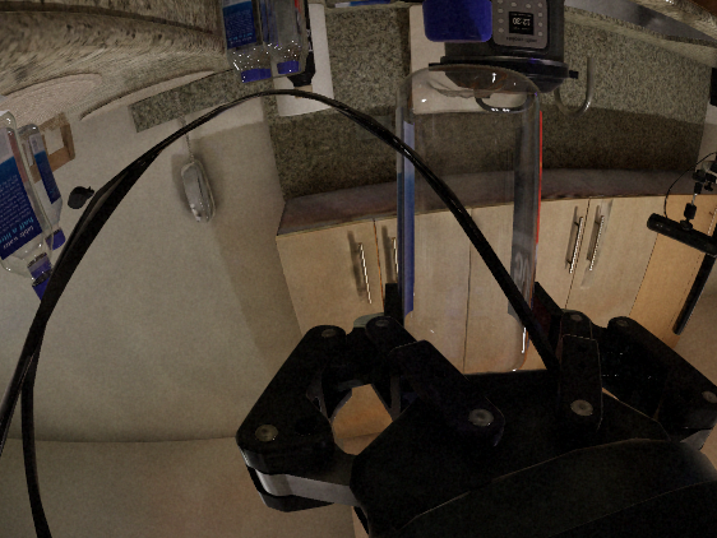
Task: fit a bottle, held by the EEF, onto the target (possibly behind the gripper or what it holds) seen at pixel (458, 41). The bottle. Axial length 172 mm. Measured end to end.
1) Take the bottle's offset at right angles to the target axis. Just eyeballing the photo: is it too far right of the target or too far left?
It's too far right.
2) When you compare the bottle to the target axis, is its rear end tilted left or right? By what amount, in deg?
0°
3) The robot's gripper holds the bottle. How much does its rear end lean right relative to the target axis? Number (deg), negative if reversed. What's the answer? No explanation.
0
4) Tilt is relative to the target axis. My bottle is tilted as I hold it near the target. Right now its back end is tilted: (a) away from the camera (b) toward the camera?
b
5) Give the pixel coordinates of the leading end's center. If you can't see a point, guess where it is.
(466, 79)
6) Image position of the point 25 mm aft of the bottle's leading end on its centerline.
(467, 131)
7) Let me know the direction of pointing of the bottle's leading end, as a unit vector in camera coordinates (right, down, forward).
[-0.01, -0.95, -0.32]
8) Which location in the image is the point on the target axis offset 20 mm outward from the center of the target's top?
(460, 81)
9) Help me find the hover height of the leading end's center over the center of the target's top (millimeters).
19
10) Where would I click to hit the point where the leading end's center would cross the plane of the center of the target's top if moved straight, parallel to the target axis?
(465, 40)
